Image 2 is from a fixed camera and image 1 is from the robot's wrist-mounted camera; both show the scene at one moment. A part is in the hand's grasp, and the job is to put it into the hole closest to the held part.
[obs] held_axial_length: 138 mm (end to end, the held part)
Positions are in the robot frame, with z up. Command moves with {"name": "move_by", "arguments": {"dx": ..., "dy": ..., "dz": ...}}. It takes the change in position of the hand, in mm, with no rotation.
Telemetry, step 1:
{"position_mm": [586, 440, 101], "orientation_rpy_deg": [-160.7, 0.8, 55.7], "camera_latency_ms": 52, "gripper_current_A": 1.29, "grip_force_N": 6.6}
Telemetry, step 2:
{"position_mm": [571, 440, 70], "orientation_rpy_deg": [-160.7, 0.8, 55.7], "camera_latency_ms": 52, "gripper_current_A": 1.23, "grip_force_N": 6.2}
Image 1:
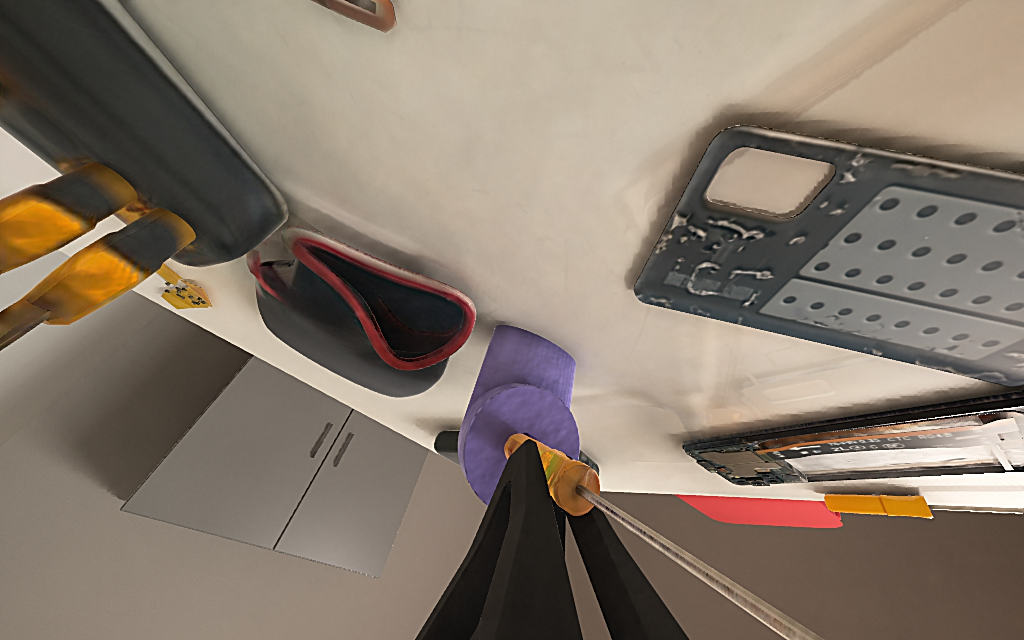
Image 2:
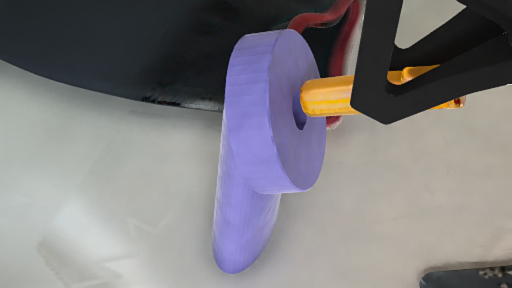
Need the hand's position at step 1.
[586, 440, 101]

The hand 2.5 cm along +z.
{"name": "move_by", "arguments": {"dx": 0, "dy": 0, "dz": 25}}
